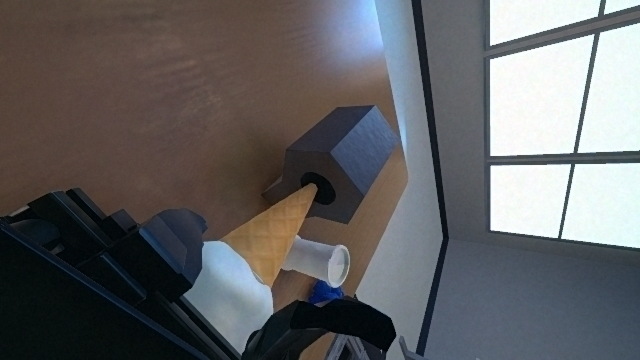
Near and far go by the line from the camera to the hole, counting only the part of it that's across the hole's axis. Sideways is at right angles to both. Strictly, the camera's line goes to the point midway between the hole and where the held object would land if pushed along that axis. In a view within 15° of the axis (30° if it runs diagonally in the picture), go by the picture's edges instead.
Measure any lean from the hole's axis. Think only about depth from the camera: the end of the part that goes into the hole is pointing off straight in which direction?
Toward the camera
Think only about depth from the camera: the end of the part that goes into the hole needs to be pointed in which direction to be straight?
Away from the camera
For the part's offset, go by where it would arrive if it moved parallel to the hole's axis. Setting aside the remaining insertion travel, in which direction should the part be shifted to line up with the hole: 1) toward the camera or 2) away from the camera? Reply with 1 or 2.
2
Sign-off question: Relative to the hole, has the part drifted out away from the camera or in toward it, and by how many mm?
In toward the camera, 5.5 mm
